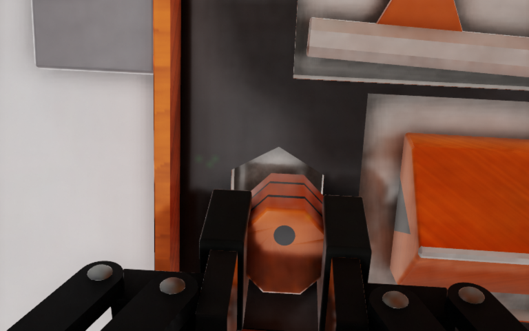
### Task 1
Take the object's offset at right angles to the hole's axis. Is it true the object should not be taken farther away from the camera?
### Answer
Yes
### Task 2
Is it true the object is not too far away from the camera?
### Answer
No
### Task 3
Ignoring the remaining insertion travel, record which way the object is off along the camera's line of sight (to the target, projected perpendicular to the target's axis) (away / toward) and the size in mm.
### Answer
Away, 1.9 mm
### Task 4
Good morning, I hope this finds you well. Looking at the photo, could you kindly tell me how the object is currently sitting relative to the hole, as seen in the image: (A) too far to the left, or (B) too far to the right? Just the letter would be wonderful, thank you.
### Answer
B
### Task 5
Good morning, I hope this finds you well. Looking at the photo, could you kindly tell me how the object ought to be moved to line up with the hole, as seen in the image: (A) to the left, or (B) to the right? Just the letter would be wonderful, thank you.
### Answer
A
